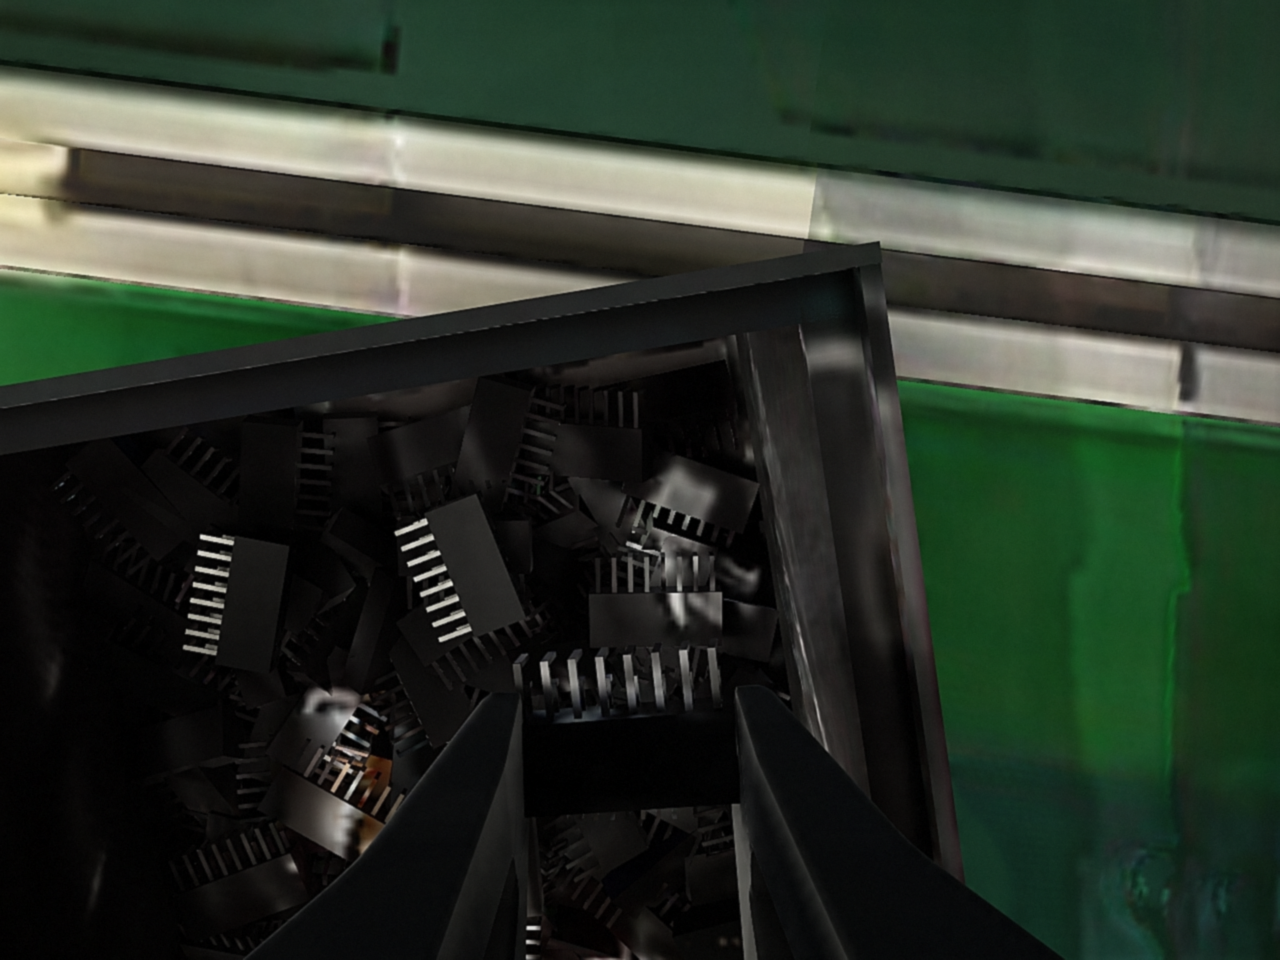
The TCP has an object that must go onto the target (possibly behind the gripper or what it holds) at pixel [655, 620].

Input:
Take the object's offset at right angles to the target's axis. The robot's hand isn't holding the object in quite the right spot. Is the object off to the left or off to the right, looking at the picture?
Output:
It's off to the left.
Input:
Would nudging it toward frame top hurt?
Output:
Yes
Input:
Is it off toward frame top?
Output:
Yes
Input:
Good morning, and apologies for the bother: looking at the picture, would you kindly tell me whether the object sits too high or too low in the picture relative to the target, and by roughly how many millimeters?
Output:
Too high, by 8.8 mm
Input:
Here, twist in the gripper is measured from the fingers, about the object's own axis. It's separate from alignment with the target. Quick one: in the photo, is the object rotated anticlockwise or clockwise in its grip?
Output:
It's rotated anticlockwise in its grip.
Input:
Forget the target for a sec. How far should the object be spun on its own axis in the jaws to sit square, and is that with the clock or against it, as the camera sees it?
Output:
5 degrees with the clock
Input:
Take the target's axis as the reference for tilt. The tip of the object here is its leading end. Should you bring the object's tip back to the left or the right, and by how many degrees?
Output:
The left, 6°
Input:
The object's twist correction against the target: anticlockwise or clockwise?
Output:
The twist correction is clockwise.
